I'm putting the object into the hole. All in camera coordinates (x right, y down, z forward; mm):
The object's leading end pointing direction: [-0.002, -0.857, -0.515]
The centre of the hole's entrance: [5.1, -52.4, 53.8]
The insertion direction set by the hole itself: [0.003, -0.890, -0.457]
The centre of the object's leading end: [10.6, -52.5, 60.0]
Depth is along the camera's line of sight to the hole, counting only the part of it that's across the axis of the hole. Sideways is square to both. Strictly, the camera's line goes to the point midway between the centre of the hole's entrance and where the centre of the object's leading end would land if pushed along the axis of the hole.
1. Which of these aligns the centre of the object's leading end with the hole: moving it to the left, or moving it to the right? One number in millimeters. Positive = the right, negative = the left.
-4.9
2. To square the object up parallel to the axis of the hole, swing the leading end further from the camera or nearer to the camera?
Further
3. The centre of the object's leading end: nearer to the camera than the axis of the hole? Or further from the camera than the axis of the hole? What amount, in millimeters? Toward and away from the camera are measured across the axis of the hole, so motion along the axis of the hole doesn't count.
Further, 6.1 mm
